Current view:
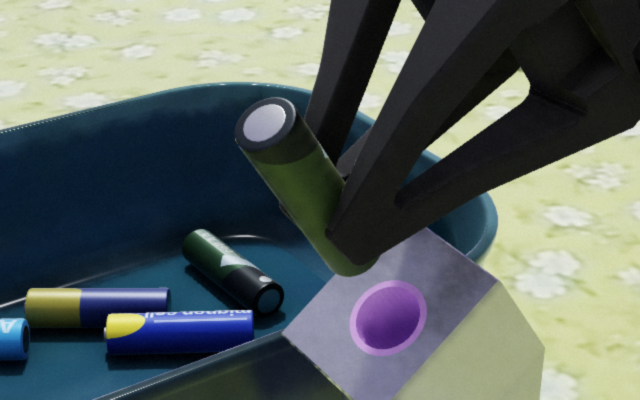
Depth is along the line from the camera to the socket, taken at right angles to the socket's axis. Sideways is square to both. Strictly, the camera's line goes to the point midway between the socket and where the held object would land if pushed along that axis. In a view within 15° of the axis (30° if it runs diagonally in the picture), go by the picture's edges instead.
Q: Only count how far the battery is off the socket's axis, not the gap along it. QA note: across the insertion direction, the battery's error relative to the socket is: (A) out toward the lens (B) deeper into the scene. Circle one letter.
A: B
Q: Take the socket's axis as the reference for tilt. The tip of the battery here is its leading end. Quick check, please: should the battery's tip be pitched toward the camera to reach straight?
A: No
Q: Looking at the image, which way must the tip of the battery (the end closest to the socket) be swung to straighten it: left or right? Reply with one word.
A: right
